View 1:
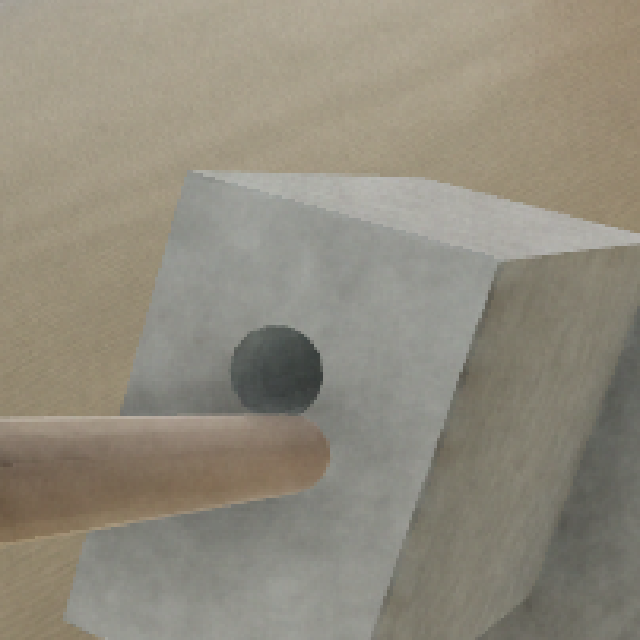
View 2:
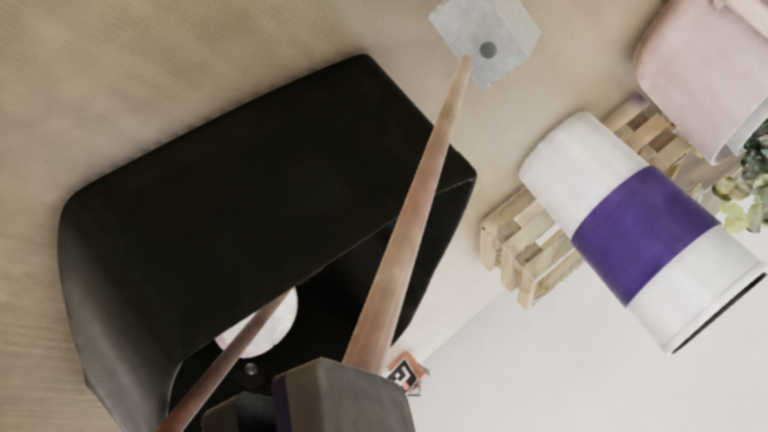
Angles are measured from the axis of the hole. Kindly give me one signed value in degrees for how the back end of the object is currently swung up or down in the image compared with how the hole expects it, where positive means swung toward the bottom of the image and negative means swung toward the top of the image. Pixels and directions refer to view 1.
-4.9°
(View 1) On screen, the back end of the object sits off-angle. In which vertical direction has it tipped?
Up
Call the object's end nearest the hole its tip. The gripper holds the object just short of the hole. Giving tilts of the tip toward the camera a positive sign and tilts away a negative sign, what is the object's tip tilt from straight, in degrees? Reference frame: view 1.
-3.6°
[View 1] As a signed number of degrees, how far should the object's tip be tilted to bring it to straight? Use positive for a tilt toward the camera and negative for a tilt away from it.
+3.6°
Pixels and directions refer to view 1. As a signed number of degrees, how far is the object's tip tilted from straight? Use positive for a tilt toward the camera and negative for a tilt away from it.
-3.6°
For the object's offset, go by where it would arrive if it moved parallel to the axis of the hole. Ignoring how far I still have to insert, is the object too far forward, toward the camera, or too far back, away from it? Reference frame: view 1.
It's too far forward.
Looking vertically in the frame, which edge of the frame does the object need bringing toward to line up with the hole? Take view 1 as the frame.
The top edge
